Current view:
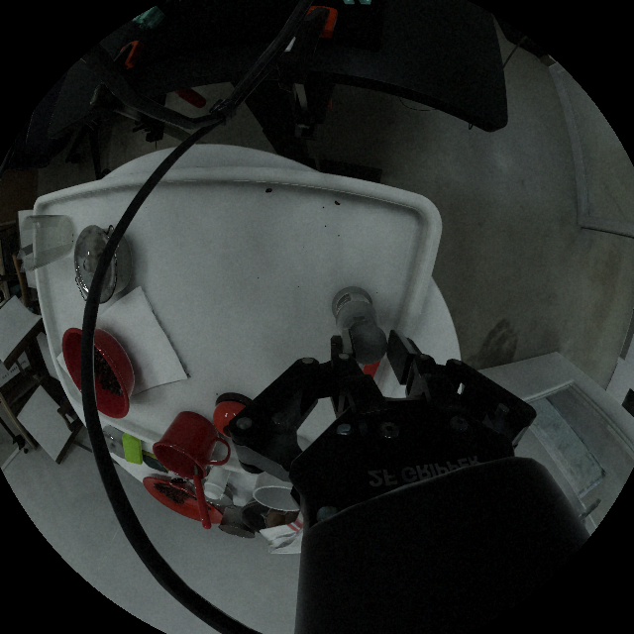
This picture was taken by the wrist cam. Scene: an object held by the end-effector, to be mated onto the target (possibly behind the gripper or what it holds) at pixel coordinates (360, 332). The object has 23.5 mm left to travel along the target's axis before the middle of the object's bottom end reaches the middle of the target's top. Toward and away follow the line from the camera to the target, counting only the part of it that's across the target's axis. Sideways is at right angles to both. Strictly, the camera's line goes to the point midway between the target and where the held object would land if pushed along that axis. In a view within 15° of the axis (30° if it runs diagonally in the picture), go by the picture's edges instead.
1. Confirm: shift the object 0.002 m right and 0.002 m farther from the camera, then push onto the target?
No. That move goes the wrong way. Move the object 0.002 m left and 0.002 m farther from the camera. Then slide it straight on.
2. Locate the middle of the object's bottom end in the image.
x=366, y=343
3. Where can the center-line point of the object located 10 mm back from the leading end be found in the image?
x=369, y=349
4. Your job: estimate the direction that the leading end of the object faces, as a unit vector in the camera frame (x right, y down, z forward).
[0.02, -0.37, 0.93]
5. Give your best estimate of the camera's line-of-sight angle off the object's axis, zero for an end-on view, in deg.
30 deg
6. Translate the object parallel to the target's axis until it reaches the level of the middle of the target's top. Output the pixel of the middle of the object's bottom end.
x=362, y=329
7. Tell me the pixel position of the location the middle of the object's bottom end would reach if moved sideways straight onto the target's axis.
x=365, y=345
